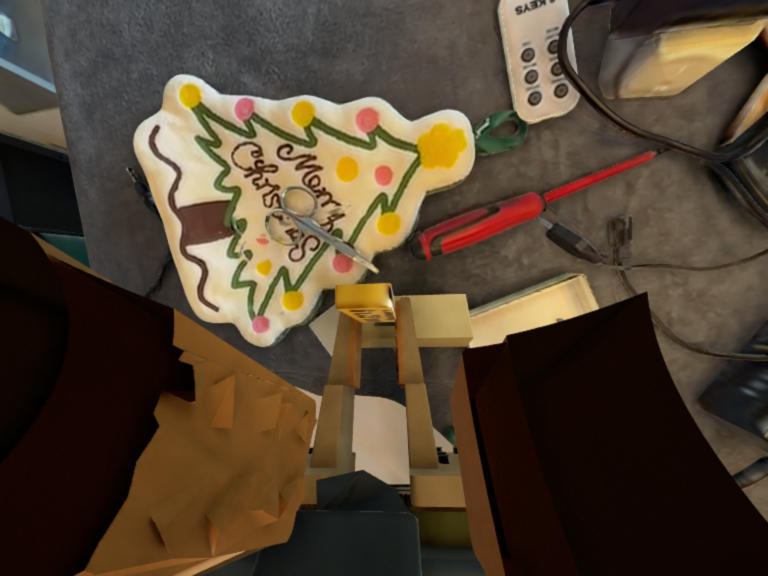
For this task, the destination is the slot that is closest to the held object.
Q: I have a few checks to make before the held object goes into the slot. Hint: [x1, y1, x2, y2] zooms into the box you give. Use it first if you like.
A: [290, 180, 450, 340]
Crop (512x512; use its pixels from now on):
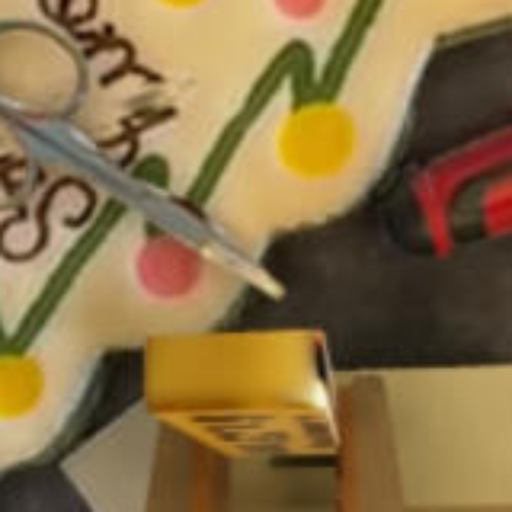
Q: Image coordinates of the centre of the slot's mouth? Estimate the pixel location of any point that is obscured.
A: (319, 441)
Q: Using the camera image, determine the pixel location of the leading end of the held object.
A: (281, 431)
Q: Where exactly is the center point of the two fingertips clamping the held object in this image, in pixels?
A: (279, 403)
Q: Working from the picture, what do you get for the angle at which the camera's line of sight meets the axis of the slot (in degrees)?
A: 22.0
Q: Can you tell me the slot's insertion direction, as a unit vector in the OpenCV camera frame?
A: [0.09, 0.49, 0.87]
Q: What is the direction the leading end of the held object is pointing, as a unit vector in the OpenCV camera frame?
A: [0.08, 0.24, 0.97]
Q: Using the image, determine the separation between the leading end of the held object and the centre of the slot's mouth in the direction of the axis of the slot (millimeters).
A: 10
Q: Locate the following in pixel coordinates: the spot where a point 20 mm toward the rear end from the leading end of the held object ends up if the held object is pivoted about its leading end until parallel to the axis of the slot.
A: (262, 369)
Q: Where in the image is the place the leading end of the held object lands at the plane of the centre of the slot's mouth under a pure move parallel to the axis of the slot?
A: (288, 454)
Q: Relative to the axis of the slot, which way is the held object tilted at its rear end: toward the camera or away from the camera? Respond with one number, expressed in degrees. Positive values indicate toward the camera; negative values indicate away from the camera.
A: +15.1
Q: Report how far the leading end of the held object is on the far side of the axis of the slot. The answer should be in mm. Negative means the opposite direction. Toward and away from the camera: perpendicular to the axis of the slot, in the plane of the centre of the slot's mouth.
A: -1
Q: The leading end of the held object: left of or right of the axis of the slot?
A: Left
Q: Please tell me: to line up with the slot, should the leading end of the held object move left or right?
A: Right
